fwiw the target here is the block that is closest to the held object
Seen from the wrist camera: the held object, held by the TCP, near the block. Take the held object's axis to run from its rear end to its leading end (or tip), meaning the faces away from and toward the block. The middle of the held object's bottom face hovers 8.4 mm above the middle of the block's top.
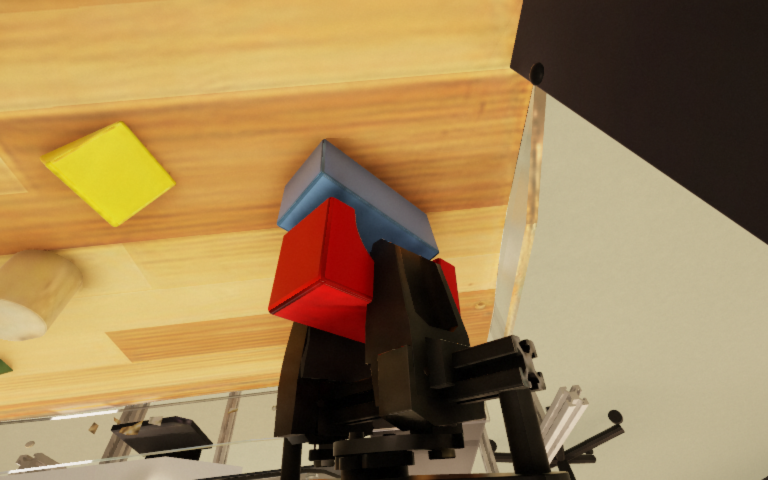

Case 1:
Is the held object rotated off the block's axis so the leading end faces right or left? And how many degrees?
7° right
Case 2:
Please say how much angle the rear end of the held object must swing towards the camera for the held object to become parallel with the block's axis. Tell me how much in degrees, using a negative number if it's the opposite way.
15
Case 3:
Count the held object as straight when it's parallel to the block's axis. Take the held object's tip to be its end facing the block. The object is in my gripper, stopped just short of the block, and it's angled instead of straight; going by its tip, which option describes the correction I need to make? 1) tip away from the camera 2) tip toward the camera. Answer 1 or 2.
1
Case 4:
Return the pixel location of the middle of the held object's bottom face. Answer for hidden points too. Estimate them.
(374, 252)
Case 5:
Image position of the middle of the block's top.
(363, 240)
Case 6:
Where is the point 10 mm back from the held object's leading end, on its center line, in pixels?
(373, 275)
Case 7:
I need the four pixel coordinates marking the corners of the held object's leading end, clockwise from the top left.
(282, 236), (330, 194), (456, 266), (403, 291)
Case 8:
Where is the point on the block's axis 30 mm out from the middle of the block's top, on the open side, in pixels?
(368, 298)
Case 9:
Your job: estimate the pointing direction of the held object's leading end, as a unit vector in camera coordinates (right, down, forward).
[0.01, -0.81, 0.58]
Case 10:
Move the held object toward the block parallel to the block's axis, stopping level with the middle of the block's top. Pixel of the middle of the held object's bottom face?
(372, 238)
